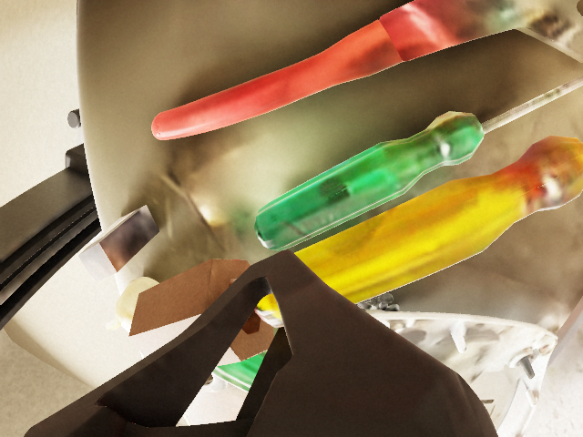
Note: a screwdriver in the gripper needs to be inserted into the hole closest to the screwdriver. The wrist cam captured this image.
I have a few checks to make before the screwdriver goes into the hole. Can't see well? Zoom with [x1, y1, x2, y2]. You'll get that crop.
[170, 107, 500, 437]
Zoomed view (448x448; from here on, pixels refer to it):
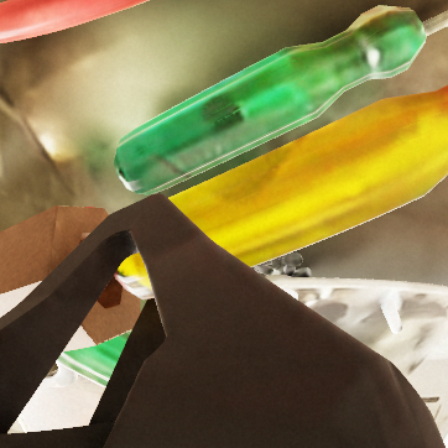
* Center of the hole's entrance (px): [101, 269]
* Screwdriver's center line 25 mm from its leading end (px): [213, 231]
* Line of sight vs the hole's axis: 55°
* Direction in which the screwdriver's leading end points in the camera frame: [-0.84, 0.40, 0.37]
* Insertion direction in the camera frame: [-0.84, 0.41, 0.36]
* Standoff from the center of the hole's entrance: 10.7 mm
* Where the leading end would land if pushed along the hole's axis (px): [88, 276]
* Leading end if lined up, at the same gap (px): [133, 258]
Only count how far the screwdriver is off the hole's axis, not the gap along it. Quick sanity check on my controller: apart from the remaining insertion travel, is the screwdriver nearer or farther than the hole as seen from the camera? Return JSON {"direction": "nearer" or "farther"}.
{"direction": "nearer"}
